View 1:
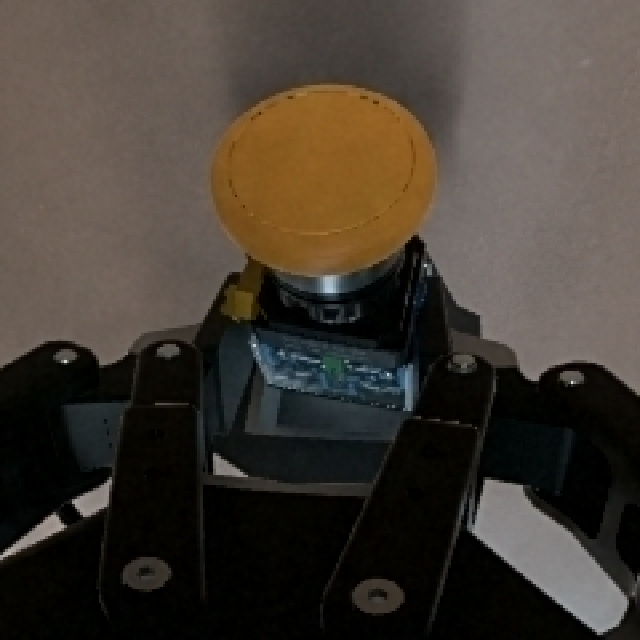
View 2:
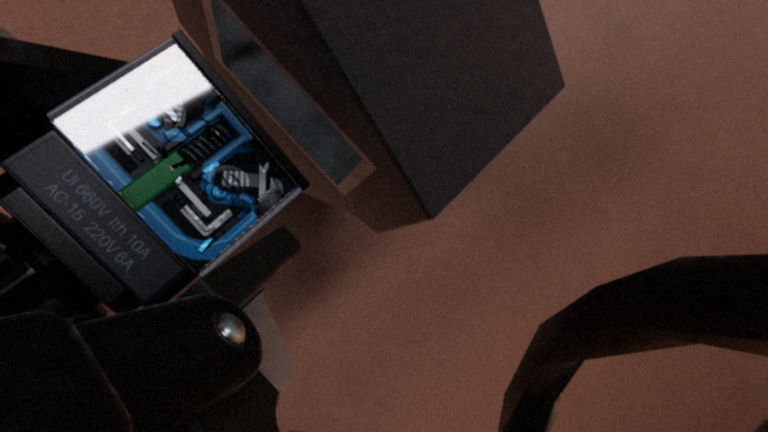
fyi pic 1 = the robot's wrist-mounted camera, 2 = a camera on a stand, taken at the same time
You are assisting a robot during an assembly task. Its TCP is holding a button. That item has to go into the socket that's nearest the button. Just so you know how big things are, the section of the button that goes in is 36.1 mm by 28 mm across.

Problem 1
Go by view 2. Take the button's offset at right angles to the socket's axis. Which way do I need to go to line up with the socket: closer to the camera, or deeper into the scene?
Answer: Closer to the camera.

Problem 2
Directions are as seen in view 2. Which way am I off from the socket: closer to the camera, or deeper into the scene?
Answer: Deeper into the scene.

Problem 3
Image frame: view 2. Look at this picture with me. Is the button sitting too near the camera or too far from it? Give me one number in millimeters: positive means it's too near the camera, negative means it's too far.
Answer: -1.8 mm

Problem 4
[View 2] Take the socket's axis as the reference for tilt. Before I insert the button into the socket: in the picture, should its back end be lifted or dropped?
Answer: Dropped

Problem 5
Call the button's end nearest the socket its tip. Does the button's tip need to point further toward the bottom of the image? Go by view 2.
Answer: No

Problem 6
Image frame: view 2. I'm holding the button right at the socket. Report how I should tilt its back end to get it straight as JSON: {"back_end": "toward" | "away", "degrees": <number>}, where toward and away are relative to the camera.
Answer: {"back_end": "away", "degrees": 8}

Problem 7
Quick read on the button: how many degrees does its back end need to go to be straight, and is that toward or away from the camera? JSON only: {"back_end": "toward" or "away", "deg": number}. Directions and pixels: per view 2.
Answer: {"back_end": "away", "deg": 8}

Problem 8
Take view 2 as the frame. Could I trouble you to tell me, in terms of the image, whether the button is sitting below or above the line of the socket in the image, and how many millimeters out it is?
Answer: Above, 2.5 mm

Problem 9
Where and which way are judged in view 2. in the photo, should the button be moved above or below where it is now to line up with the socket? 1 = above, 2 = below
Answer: 2

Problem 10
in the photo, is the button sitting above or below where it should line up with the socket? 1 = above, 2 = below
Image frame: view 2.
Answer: 1
